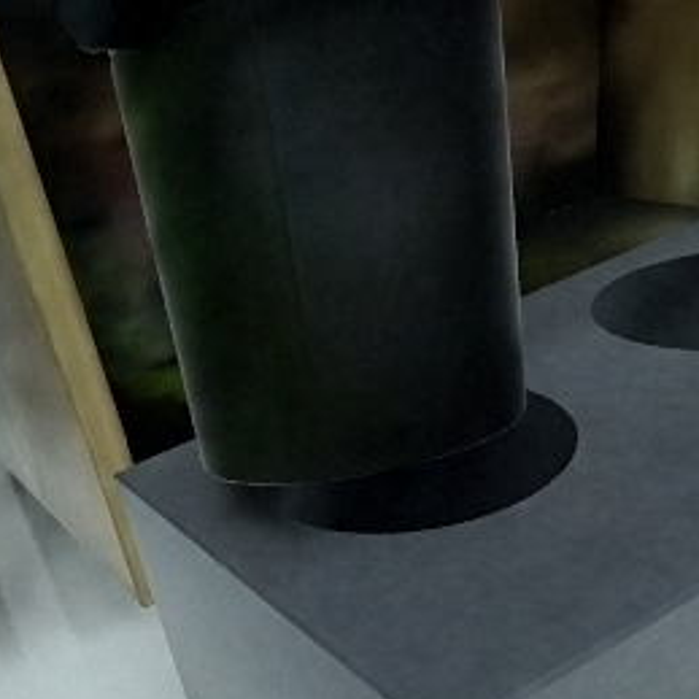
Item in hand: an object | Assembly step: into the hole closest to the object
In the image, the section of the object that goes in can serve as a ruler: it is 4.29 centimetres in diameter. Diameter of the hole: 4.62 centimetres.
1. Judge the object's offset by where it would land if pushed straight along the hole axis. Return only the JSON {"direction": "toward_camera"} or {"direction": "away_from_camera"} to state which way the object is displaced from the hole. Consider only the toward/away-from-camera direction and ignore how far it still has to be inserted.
{"direction": "toward_camera"}
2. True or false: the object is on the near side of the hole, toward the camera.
True
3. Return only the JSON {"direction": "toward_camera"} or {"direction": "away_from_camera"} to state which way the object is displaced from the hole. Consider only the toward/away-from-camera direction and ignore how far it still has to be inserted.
{"direction": "toward_camera"}
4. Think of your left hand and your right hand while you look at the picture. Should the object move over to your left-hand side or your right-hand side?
It should move over to the right-hand side.
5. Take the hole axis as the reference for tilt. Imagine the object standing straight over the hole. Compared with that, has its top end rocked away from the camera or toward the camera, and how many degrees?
Away from the camera, 12.4 degrees.
